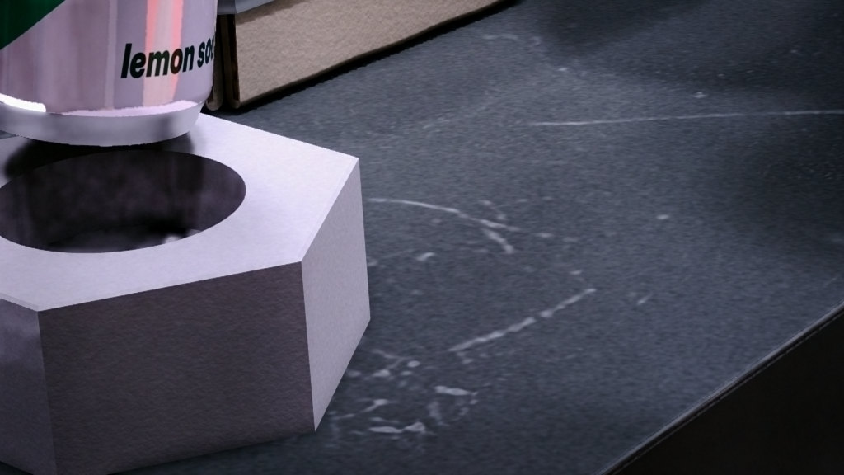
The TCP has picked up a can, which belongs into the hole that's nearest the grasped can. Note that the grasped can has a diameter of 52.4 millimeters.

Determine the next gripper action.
Swing the can's rear end 9 degrees to the left and 5 degrees toward the viewer, pivoting on its bottom. Shift the can 4.1 mm to the right and 25.8 mm toward the viewer. Then slide it straight in.
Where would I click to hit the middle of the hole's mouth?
x=115, y=199
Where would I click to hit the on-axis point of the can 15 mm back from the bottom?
x=90, y=49
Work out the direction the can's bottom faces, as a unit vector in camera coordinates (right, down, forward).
[-0.08, 0.95, 0.29]
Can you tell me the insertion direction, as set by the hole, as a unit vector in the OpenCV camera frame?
[0.06, 0.91, 0.40]
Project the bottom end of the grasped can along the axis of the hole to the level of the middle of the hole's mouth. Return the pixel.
x=90, y=155
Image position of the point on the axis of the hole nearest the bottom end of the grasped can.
x=111, y=160
